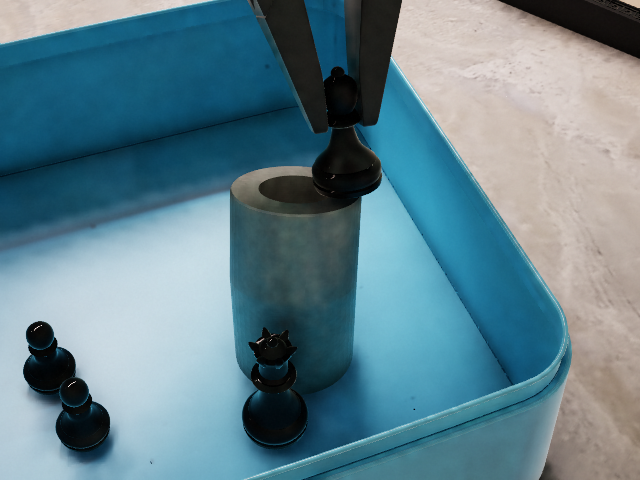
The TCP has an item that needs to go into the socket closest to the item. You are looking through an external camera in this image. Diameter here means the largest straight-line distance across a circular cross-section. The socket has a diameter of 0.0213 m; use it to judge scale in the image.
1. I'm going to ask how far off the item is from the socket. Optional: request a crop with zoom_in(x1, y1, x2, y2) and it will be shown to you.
zoom_in(200, 0, 530, 330)
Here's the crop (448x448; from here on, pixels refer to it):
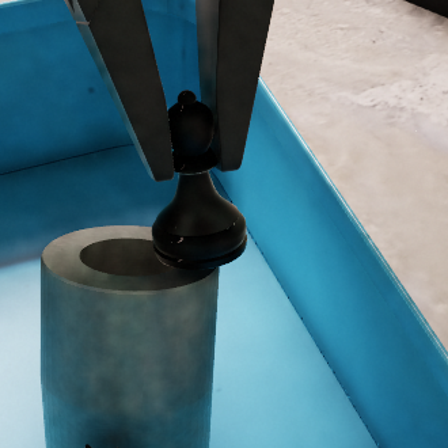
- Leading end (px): [200, 248]
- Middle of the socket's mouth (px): [130, 256]
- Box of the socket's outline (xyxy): [79, 238, 181, 276]
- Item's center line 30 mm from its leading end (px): [188, 114]
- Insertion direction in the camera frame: [-0.04, 0.91, 0.41]
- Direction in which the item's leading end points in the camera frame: [0.10, 0.86, 0.50]
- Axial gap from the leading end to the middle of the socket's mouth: 2.3 mm
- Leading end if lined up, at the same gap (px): [130, 246]
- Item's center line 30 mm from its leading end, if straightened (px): [208, 108]
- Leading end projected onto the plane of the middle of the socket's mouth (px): [200, 258]

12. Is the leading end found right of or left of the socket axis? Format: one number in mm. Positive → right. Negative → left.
14.5

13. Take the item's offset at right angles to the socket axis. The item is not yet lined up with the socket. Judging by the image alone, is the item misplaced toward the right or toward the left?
Toward the right

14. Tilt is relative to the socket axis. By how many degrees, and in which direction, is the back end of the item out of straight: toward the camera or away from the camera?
6°, toward the camera

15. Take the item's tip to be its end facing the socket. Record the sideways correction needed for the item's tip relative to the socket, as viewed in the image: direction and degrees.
Left, 8°

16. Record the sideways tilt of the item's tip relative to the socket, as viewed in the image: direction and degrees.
Right, 8°

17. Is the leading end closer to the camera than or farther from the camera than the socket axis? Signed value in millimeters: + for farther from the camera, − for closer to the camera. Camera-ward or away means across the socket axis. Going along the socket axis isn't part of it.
0.4
